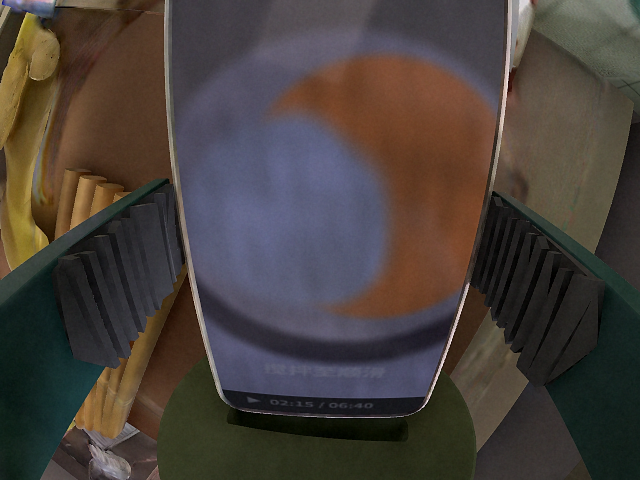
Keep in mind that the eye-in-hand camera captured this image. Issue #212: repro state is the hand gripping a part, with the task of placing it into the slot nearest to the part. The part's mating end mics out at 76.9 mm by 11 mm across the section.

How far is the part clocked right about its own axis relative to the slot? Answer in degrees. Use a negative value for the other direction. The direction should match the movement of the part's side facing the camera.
4.6
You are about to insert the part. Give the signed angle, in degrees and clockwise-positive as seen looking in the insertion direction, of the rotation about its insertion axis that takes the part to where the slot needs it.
+4.6°
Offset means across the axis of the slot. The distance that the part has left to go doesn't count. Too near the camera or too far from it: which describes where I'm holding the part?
Too near the camera.
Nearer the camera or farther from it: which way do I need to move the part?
Farther from it.
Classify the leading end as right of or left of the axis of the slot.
right
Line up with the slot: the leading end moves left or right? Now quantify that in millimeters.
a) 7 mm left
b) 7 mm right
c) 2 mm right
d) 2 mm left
d
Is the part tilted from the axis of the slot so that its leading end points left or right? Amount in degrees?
left, 1.1°
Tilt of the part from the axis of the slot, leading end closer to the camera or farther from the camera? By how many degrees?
closer, 1.5°
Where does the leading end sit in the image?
[322, 408]
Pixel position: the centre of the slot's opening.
[316, 425]
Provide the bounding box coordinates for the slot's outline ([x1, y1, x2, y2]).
[224, 401, 408, 441]
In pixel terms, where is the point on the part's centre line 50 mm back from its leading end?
[328, 307]
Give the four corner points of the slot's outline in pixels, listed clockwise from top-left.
[232, 401], [407, 418], [408, 441], [224, 422]
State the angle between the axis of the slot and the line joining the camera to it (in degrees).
30.2°
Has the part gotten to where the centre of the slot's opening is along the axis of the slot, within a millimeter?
no
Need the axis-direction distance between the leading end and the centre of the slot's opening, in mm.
17 mm
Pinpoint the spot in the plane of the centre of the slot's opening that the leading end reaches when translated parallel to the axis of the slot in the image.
[322, 429]
